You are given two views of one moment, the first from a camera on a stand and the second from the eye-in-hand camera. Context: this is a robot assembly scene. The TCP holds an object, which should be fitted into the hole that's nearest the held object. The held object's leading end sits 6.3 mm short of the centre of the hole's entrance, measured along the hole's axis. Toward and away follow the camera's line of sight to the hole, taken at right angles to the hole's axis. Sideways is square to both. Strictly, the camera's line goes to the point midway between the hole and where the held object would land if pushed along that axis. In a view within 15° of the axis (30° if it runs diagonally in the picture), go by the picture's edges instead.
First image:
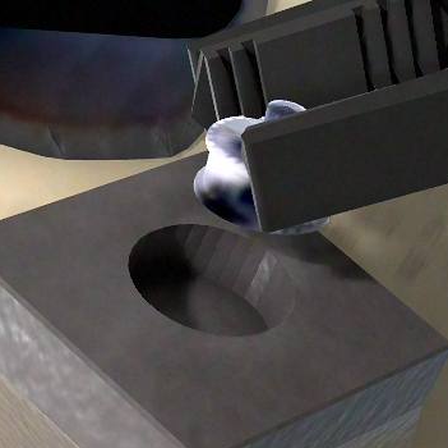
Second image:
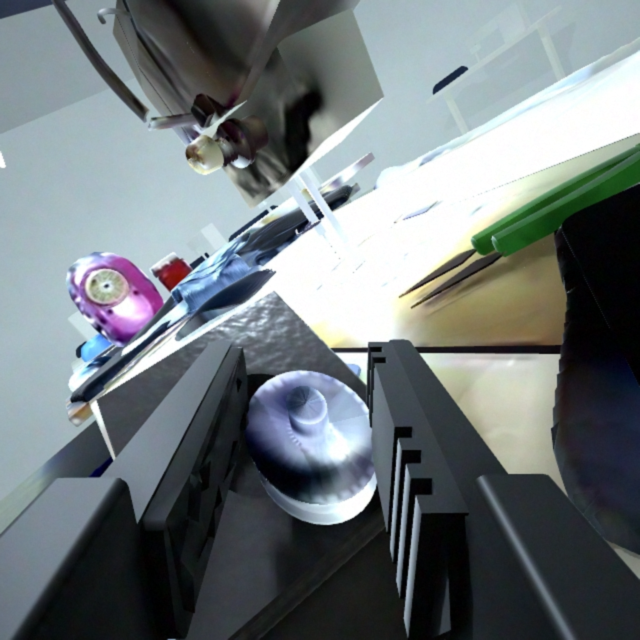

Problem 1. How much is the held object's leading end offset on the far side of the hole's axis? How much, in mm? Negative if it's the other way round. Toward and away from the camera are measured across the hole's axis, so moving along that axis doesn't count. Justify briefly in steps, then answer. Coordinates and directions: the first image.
The first image: leading end at [262, 199], hole at [212, 278]
The second image: leading end at [314, 454], hole at [256, 428]
Let g be the gap along the axis, d the offset away from the first image's camera, and s the offset to the right in the first image
s ≈ 1.8 mm
In the first image it looks 14.4 mm out along the axis: 0.83 g + 0.55 d = 14.4
In the second image it looks -10.0 mm out along the axis: 0.51 g - 0.77 d - 0.39 s = -10.0
Solving: g = 6.5 mm, d = 16.4 mm
Final answer: 16.4

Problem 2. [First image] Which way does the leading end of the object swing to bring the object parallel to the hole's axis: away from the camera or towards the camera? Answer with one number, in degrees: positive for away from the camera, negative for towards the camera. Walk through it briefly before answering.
If it were straight, the object would be seen about 59° from end-on
It's seen about 66° from end-on
Its rear end leans 66 - 59 = 7° away from the camera, so its leading end points towards the camera
Final answer: 7

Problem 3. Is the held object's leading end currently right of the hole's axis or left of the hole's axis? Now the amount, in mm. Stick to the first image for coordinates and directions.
right, 1.8 mm

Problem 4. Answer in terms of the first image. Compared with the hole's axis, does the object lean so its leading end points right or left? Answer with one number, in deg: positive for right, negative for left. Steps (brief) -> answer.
Leading end at [262, 199]
10 mm back along its center line: [281, 142]
If it were straight, that would be at [286, 148]
The difference has a component of 6.3 px left
At about 6.55 px/mm, that's 6.3 / 6.55 = 1.0 mm
Its rear end leans asin(1.0 / 10) = 6° that way, so its leading end points right
Final answer: 6

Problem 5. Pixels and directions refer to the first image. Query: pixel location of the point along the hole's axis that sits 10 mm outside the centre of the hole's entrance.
[236, 227]

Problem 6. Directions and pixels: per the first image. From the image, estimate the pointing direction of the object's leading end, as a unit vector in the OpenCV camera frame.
[-0.26, 0.83, 0.49]

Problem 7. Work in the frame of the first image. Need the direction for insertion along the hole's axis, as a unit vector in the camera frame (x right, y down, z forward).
[-0.31, 0.74, 0.60]

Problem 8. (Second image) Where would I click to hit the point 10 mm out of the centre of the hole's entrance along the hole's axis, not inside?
[241, 406]

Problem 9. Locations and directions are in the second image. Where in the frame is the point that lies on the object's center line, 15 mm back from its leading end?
[312, 414]

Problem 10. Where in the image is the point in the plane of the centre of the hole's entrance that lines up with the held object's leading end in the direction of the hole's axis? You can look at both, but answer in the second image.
[320, 467]

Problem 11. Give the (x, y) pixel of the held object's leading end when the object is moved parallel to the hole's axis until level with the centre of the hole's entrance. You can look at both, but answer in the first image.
[247, 230]

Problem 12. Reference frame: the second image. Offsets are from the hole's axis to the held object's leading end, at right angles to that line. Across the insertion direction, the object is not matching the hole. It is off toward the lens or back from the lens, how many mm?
Toward the lens, 15.0 mm.

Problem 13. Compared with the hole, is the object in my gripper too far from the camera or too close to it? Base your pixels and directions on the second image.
It's too close to the camera.
